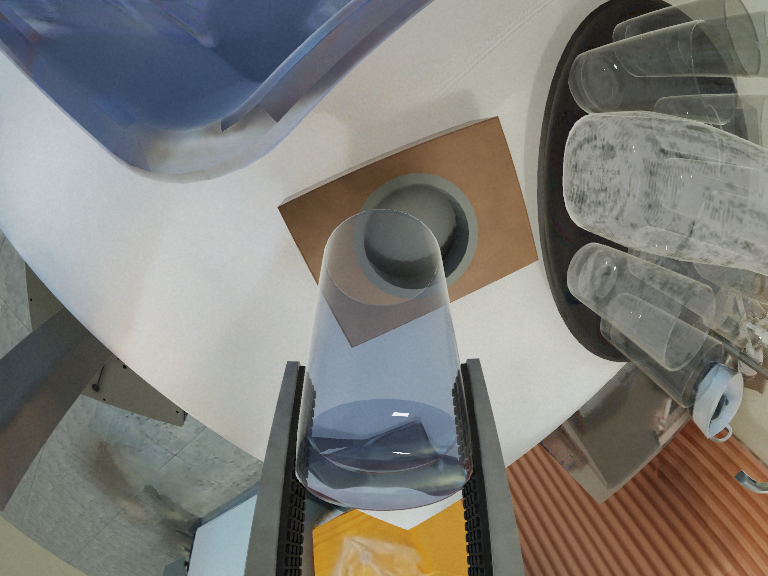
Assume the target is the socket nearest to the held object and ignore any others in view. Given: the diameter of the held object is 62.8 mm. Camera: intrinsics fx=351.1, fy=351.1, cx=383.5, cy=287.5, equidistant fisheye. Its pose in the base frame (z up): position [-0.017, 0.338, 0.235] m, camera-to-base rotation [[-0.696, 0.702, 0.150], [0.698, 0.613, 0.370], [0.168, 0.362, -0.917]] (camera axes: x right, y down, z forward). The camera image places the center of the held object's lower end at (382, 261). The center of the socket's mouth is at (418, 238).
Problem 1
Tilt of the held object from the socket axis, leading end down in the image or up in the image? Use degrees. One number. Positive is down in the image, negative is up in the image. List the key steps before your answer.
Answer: Leading end at (382, 261)
50 mm back along its center line: (382, 324)
If it were straight, that would be at (402, 297)
The difference has a component of 28.9 px down in the image
At about 2.17 px/mm, that's 28.9 / 2.17 = 13.3 mm
Its tail end leans asin(13.3 / 50) = 15° that way, so its leading end points up in the image
Answer: -15
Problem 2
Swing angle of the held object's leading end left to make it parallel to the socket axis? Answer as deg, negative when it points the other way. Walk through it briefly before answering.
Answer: Leading end at (382, 261)
50 mm back along its center line: (382, 324)
If it were straight, that would be at (402, 297)
The difference has a component of 18.2 px left
At about 2.37 px/mm, that's 18.2 / 2.37 = 7.7 mm
Its tail end leans asin(7.7 / 50) = 9° that way, so its leading end points right
Answer: 9
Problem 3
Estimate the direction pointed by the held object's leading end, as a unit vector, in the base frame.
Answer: [-0.30, -0.08, -0.95]
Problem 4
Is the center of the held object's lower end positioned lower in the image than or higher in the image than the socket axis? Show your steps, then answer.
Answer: Leading end at (382, 261), socket at (418, 238)
Gap along the axis ≈ 14.9 mm
Pushed straight in, it lands at (378, 253)
Its miss has a component of 13.7 px down in the image
Scale that way ≈ 1.66 px/mm
Offset = 13.7 / 1.66 = 8.3 mm
Answer: Lower
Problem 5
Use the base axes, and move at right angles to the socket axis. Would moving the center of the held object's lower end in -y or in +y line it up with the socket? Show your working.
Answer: Move right ≈ 23.8 mm, along [-0.71, 0.71, 0.00]
Move down in the image ≈ -8.2 mm, along [0.71, 0.71, 0.00]
y: 23.8 × 0.71 + -8.2 × 0.71 = 11.1 mm
Answer: +y
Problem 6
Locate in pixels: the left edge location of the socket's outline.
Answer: (363, 240)
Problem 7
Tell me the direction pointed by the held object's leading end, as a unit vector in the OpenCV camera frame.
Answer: [-0.01, -0.60, 0.80]
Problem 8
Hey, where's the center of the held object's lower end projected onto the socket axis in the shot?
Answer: (425, 244)
